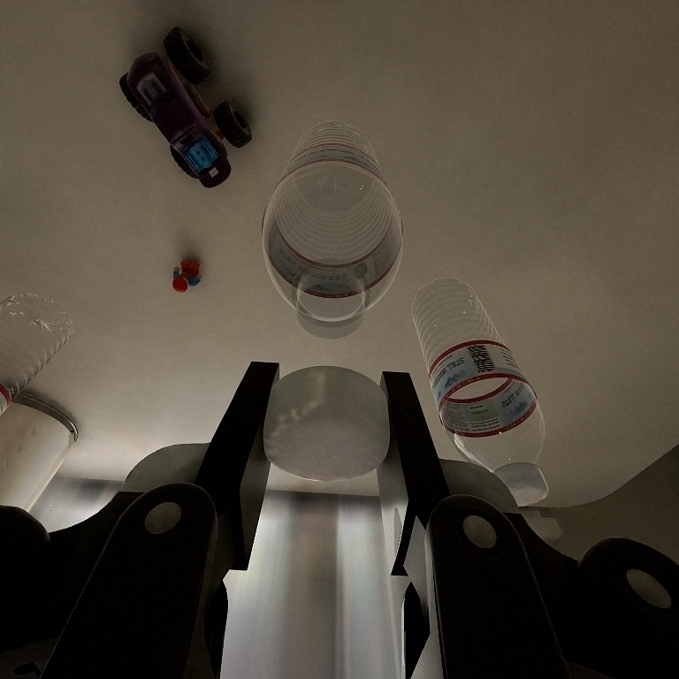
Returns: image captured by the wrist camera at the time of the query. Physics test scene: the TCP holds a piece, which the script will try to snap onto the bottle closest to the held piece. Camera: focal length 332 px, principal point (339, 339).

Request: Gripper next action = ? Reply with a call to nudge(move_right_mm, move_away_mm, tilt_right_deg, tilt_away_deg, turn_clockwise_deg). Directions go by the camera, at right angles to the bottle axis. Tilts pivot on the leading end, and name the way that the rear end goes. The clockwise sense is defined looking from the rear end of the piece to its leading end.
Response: nudge(-0.3, -0.5, 1, 0, 0)
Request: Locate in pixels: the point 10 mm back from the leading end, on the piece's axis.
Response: (325, 444)
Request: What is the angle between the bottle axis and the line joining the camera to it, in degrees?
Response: 34.8°
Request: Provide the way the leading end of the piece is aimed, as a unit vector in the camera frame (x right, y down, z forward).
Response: [0.02, -0.63, 0.77]
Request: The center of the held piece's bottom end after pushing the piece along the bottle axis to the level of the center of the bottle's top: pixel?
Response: (331, 313)
